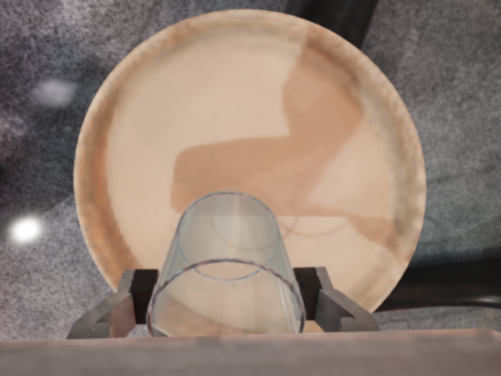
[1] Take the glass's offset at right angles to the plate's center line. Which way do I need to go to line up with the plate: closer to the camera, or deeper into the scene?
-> Closer to the camera.
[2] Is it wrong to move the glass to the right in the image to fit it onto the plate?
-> No
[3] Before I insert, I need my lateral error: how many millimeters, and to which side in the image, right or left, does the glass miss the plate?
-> 15.7 mm, left
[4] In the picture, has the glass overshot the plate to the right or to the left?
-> It has overshot to the left.
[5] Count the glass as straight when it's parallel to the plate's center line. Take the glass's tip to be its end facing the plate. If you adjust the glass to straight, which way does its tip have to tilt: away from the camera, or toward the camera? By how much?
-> Away from the camera, 9.6 degrees
